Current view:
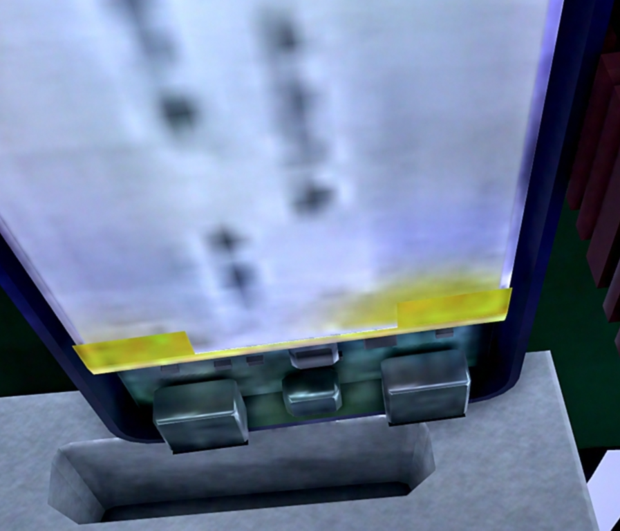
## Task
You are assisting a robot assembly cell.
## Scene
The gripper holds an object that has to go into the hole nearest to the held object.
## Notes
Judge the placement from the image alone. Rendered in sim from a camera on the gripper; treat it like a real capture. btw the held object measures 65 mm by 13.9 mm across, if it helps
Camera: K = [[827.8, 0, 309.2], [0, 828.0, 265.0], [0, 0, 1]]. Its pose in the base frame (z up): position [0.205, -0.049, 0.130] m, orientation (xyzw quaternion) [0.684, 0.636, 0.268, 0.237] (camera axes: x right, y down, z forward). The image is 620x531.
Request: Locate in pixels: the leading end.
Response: [315, 403]
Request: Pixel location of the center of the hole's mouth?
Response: [241, 467]
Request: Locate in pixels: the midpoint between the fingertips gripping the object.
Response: [256, 106]
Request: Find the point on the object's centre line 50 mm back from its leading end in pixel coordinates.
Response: [276, 223]
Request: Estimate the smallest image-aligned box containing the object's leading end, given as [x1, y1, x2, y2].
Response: [141, 350, 497, 458]
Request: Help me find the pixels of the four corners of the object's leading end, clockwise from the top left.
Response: [142, 394], [482, 350], [497, 413], [141, 458]
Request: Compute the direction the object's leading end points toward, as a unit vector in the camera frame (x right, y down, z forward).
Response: [0.10, 0.56, 0.82]
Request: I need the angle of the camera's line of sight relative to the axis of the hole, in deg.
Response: 22 deg
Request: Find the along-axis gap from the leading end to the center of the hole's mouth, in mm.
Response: 10 mm
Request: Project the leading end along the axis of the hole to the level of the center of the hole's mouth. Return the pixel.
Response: [316, 426]
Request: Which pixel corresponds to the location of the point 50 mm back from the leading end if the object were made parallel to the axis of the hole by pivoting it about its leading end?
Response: [304, 221]
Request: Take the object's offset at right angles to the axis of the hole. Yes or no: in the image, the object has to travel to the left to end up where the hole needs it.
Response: Yes
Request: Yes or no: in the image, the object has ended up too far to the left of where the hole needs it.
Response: No
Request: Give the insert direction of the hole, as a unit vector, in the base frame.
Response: [0.97, 0.00, -0.24]
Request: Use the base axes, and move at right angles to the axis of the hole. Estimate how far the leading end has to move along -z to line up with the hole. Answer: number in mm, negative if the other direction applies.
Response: -6
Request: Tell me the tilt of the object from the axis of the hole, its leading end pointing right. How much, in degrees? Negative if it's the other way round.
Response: +4
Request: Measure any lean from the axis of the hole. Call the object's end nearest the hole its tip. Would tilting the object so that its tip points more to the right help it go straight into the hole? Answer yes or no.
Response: no
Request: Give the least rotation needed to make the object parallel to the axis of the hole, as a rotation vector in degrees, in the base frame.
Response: [-1, 0, -4]
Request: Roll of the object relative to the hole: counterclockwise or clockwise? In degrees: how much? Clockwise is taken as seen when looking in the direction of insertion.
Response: counterclockwise, 1 deg
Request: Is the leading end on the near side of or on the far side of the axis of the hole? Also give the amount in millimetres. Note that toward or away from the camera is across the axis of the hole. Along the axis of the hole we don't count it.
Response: far side, 5 mm
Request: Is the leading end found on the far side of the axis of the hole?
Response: yes
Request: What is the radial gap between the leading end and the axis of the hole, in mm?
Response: 15 mm
